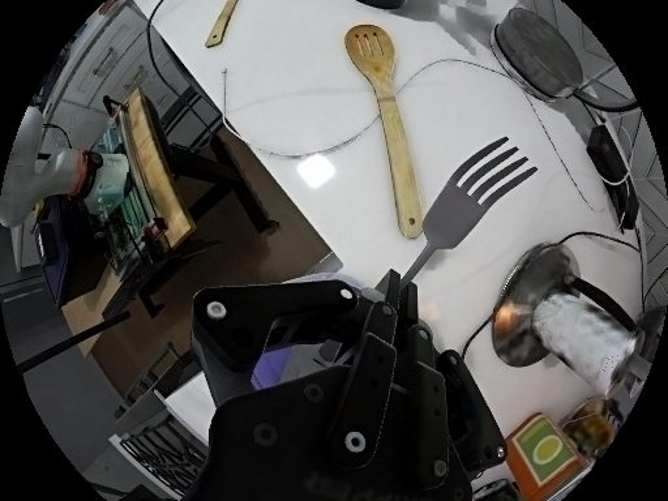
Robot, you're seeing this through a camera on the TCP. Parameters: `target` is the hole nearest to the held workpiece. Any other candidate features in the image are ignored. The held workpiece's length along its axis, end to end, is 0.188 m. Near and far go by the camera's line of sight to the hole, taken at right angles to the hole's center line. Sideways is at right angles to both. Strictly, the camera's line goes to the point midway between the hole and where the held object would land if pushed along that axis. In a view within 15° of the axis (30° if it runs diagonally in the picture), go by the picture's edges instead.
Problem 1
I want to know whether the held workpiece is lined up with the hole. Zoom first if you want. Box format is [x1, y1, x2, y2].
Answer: [260, 280, 400, 420]
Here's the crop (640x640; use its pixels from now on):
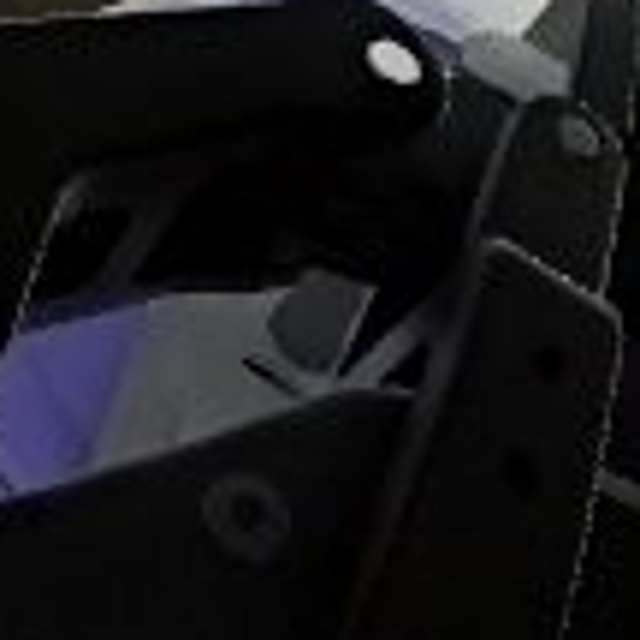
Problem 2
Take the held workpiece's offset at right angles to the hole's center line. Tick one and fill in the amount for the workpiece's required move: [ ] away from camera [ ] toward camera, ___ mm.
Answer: Toward camera, 3 mm
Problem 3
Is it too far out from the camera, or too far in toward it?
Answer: Too far out from the camera, 3 mm.
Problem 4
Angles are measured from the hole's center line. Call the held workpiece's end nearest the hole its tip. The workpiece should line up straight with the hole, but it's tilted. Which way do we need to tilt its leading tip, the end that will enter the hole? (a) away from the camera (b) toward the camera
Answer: b
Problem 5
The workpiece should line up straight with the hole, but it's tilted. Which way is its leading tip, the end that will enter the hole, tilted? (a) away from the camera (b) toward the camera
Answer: a
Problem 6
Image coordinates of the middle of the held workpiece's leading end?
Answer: [300, 364]
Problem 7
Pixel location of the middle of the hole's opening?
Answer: [293, 392]
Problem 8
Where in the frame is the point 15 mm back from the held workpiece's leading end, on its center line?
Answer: [339, 328]
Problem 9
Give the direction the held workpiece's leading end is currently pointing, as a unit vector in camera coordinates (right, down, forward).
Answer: [-0.46, 0.73, 0.50]
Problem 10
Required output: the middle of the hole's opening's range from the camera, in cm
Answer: 19.7 cm
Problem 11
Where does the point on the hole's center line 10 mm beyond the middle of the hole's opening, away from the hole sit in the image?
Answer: [328, 359]
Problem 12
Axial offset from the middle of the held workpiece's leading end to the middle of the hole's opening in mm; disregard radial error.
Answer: 3 mm
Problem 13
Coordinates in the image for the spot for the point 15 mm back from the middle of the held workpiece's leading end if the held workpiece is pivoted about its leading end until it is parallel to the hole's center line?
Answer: [353, 313]
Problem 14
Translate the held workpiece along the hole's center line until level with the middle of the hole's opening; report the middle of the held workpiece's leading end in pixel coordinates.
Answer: [289, 375]
